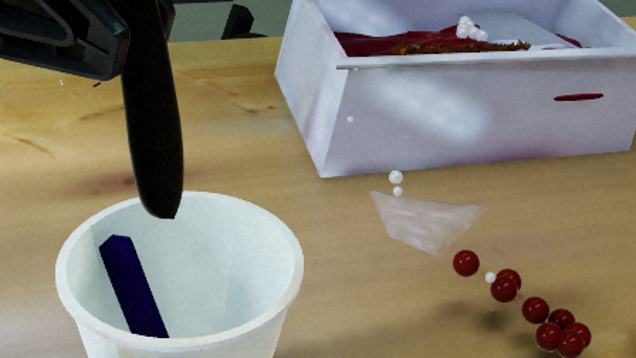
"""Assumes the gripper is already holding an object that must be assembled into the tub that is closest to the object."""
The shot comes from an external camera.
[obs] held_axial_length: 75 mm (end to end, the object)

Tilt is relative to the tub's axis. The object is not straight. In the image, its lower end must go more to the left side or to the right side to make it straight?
left

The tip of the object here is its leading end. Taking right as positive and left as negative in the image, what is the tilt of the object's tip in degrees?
5°

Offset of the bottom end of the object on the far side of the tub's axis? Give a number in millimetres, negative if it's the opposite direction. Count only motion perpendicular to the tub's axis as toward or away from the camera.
-28.8

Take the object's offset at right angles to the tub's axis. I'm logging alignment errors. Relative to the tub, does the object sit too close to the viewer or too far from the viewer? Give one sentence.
It sits too close to the viewer.

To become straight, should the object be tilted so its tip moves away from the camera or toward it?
It should be tilted so its tip moves toward the camera.

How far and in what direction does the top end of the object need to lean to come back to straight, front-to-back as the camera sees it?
2° away from the camera

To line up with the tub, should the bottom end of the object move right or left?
Right
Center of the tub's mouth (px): (182, 260)
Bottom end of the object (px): (165, 215)
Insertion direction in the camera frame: [-0.10, 0.85, 0.52]
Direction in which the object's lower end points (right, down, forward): [-0.02, 0.82, 0.57]
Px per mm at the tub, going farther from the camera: 2.1
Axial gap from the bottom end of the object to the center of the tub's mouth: 38.0 mm
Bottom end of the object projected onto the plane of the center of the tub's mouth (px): (168, 326)
